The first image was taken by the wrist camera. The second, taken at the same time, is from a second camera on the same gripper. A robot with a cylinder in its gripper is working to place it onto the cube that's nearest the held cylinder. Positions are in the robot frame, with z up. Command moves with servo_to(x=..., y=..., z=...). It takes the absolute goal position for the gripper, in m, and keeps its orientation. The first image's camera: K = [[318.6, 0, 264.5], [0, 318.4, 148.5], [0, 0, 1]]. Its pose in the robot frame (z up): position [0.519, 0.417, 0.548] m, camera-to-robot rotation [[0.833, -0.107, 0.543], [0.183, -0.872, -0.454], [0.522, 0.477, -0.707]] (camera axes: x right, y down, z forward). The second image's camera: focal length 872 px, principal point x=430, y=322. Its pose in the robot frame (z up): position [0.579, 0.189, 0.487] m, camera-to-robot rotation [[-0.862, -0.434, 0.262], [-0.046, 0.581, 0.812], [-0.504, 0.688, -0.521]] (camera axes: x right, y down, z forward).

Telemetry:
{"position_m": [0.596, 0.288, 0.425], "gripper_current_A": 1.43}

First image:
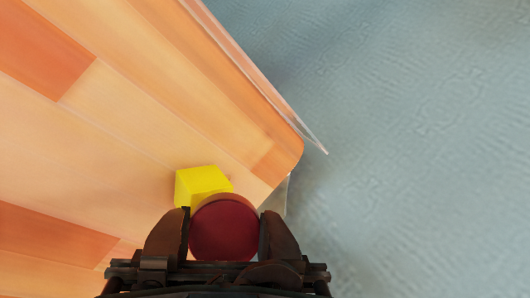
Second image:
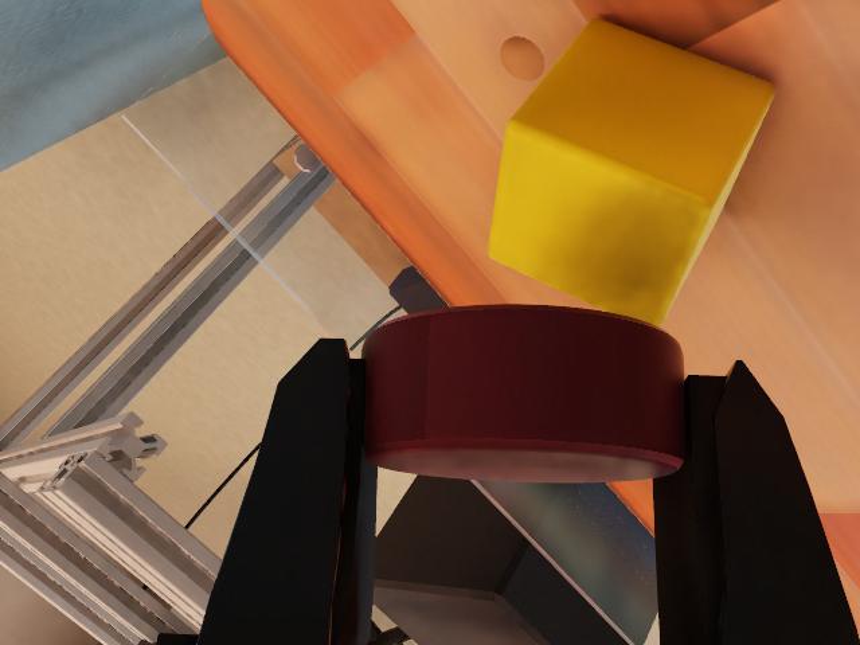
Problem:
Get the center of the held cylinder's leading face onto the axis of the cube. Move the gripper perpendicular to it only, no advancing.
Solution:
servo_to(x=0.596, y=0.285, z=0.425)
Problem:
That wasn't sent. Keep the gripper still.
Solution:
servo_to(x=0.596, y=0.288, z=0.425)
